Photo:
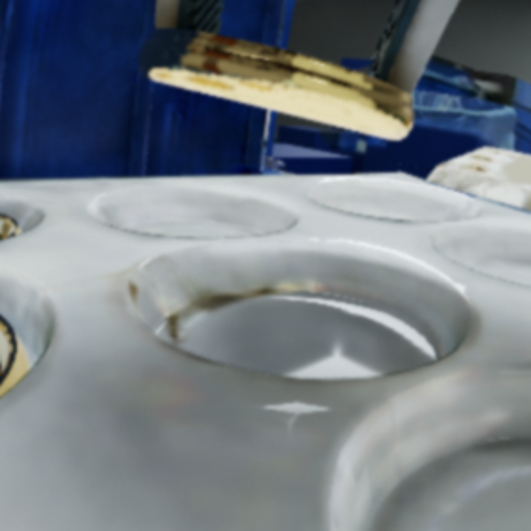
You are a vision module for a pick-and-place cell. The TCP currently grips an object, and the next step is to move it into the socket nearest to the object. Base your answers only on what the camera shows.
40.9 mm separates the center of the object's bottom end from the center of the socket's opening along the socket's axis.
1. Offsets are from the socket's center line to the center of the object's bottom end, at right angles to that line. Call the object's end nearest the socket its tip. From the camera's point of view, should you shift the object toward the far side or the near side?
The near side
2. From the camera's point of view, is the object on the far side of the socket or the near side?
The far side
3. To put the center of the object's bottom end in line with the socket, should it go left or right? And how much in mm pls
12 mm right
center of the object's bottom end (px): (270, 107)
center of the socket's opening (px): (303, 286)
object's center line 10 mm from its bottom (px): (282, 66)
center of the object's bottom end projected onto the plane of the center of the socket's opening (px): (254, 272)
